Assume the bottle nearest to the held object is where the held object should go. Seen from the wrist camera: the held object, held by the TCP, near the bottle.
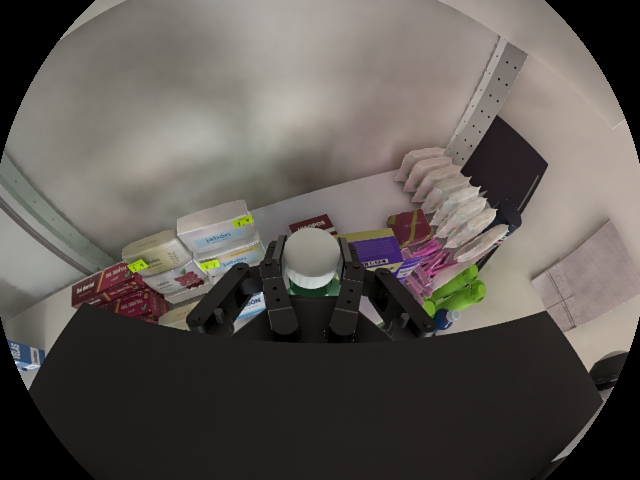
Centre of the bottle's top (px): (310, 280)
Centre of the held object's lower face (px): (310, 265)
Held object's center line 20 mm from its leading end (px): (311, 257)
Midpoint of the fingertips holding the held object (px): (311, 248)
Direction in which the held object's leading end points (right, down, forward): [-0.08, 0.42, 0.90]
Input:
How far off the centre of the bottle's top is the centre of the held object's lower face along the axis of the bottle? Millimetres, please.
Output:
Can't tell exactly from this far: roughly 0 to 10 mm. A closer look would help.
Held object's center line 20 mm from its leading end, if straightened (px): (311, 256)
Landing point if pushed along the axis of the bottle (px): (310, 267)
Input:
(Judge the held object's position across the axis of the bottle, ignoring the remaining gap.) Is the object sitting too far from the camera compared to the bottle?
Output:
Yes
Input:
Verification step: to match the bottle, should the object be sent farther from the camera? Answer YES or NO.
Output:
NO
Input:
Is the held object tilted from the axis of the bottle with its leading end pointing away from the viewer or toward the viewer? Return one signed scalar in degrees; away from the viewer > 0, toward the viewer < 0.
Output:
4
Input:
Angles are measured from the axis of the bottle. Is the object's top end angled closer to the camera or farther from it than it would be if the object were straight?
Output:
It's angled closer to the camera.
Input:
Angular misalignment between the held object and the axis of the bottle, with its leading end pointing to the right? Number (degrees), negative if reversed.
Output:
0
